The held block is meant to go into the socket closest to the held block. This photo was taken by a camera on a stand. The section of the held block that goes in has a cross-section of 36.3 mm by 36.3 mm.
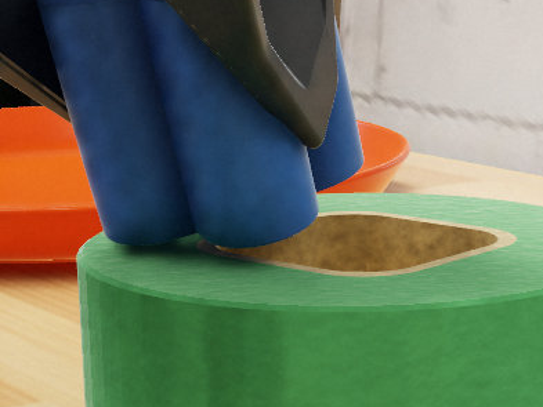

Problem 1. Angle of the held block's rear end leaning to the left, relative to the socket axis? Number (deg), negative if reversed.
+10

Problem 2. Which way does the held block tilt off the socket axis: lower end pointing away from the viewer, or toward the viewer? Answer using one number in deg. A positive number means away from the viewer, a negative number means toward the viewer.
+14

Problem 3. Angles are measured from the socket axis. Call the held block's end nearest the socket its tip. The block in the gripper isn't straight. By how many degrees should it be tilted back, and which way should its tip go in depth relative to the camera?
14°, tip toward the camera

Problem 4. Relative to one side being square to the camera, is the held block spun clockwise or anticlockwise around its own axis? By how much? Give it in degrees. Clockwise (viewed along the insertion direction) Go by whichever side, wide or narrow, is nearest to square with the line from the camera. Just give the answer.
clockwise, 32°

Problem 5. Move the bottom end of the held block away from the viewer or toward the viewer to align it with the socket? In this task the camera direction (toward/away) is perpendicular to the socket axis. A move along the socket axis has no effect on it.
toward

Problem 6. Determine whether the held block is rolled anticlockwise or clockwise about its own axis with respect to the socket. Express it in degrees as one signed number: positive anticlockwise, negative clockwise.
+16

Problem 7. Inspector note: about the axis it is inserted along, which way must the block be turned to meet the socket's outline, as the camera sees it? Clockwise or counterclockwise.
clockwise

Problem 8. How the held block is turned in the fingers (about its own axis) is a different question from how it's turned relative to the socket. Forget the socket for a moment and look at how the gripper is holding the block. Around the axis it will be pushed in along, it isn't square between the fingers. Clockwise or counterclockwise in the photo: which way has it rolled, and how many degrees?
counterclockwise, 3 degrees

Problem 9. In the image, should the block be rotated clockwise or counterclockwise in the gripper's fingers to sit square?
clockwise

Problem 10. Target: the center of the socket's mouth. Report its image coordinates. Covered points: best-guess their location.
(357, 241)

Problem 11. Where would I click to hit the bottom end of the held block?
(236, 194)

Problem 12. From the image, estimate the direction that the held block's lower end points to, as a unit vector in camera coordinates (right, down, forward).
[0.16, 0.86, 0.48]

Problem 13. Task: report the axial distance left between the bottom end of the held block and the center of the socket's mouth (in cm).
0.70 cm

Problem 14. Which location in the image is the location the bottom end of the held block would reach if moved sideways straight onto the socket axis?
(357, 197)

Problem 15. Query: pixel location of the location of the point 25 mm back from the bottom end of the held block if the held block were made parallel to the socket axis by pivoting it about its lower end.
(230, 37)
